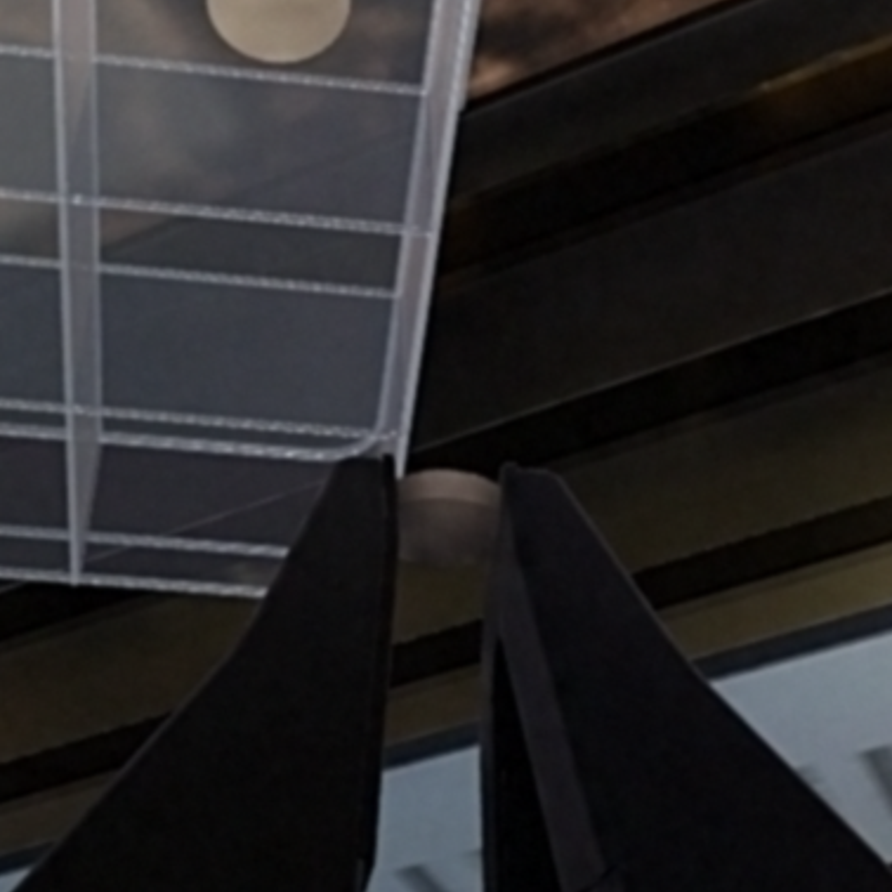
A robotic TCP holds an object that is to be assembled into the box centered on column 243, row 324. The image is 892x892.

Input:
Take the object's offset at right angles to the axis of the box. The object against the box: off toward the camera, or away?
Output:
away
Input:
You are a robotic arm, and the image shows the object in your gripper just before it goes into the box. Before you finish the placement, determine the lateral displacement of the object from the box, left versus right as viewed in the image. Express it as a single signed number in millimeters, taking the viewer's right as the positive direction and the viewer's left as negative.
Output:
+18 mm
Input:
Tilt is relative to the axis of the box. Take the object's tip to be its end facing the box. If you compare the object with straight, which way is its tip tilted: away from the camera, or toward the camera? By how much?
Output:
Toward the camera, 13 degrees
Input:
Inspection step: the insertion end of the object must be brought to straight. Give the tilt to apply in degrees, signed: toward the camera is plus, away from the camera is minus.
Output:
-13°
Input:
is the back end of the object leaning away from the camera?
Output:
yes
